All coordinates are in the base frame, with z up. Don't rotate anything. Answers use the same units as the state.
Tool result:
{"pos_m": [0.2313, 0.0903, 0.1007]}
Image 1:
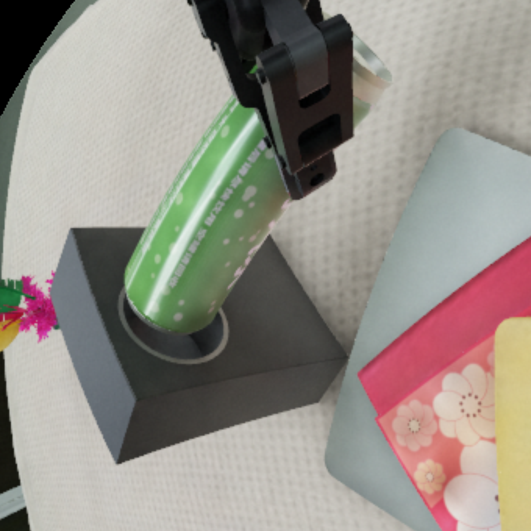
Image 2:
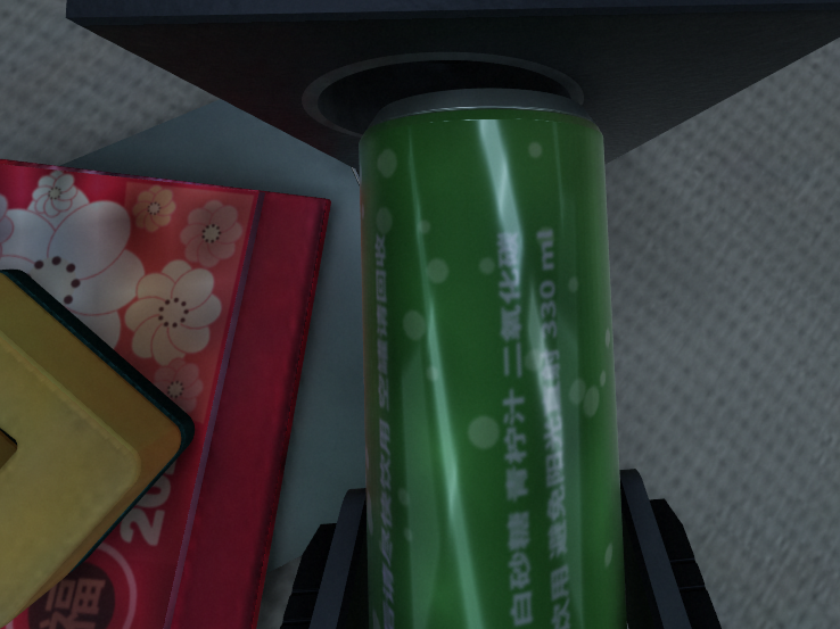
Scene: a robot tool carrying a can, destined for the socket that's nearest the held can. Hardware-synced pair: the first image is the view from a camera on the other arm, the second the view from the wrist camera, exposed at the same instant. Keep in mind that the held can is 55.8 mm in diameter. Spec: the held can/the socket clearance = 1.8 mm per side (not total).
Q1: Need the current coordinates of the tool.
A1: [0.2313, 0.0903, 0.1007]
